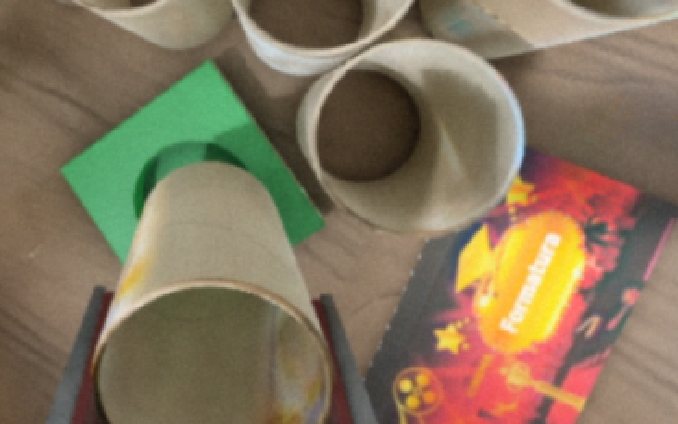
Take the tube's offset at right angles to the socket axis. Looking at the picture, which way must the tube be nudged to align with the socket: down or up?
Up
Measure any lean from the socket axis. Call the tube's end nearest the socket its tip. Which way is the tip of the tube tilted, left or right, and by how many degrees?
Left, 8 degrees
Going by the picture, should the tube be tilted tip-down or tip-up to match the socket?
tip-down
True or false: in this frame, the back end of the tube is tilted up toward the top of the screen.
False
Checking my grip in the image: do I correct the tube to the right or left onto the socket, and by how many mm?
Left, 11 mm
